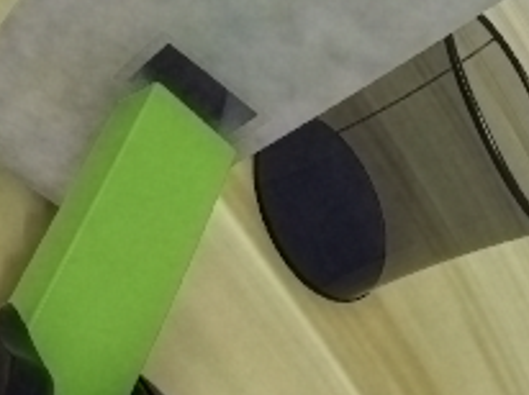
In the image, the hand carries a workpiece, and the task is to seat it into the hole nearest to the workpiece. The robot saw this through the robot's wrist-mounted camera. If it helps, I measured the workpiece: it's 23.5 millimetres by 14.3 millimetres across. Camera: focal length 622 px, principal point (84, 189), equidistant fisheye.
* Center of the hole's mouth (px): (192, 97)
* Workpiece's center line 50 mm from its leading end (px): (72, 339)
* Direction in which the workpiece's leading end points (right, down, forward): [0.43, -0.81, 0.40]
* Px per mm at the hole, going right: 4.8
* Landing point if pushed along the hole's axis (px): (183, 110)
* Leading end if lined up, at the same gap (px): (187, 111)

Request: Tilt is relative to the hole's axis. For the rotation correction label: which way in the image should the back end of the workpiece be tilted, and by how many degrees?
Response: Right, 5°

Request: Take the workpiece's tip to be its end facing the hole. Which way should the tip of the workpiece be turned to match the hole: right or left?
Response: Left

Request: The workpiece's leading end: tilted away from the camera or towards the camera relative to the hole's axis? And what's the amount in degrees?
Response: Towards, 9 degrees

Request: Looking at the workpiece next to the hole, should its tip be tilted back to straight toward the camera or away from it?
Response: Its tip should be tilted back away from the camera.

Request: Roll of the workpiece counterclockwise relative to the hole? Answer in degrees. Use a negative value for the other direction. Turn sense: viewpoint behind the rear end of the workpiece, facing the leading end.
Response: -6

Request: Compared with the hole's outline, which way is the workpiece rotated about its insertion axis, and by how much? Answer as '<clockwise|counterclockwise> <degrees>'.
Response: clockwise 6

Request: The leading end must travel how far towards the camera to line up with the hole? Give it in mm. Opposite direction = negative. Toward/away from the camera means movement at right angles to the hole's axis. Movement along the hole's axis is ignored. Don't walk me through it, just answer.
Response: 4.7

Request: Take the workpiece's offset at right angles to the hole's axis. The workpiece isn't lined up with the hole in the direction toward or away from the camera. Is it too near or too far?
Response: Too far

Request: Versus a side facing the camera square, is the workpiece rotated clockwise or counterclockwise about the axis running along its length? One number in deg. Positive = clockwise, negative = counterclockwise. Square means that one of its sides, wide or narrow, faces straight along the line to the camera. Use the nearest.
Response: 27
